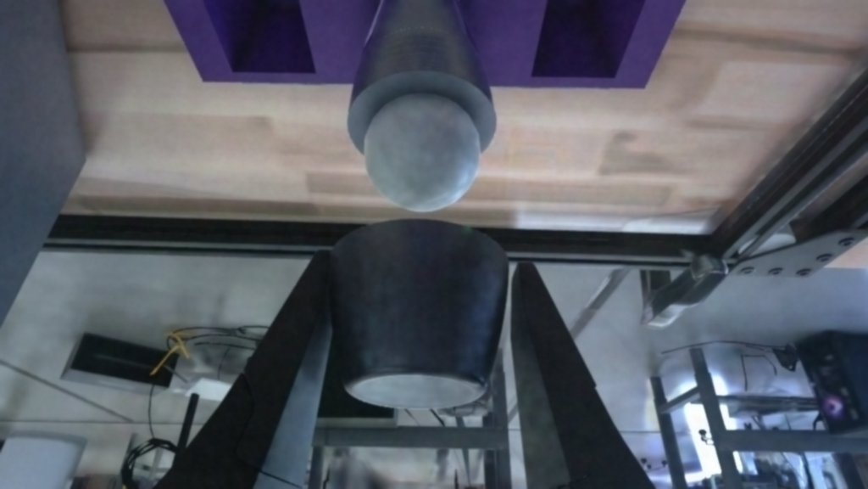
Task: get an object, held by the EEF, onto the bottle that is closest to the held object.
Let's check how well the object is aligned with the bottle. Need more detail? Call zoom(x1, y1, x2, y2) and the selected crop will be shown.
zoom(300, 140, 600, 440)
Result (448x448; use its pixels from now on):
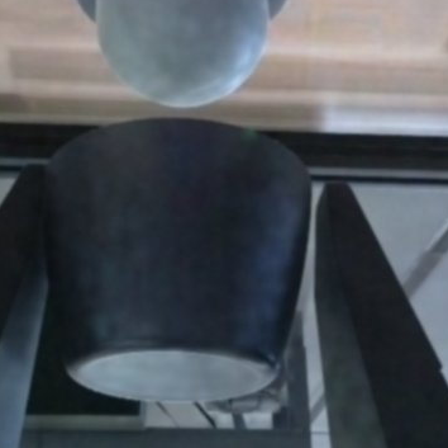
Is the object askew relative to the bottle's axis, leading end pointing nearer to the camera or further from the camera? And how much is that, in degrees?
0.2° nearer
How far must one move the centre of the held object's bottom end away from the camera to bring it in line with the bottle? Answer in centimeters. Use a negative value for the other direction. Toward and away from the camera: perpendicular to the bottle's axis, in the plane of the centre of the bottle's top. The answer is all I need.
-0.2
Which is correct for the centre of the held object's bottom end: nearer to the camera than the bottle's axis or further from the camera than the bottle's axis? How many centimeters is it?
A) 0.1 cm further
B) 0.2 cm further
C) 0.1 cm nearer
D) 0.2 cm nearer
B
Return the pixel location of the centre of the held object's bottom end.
(178, 192)
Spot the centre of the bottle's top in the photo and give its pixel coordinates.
(180, 89)
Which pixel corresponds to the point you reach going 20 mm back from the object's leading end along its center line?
(173, 305)
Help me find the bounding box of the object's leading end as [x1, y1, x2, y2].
[43, 116, 312, 247]
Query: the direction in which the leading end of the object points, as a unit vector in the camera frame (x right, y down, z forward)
[0.02, -0.85, 0.52]
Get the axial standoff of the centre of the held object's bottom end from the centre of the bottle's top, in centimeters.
2.1
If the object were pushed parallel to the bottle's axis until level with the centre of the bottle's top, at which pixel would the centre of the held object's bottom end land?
(181, 94)
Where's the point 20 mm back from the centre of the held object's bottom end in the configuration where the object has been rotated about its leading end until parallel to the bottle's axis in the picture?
(174, 305)
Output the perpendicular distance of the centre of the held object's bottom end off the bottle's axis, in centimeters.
0.2
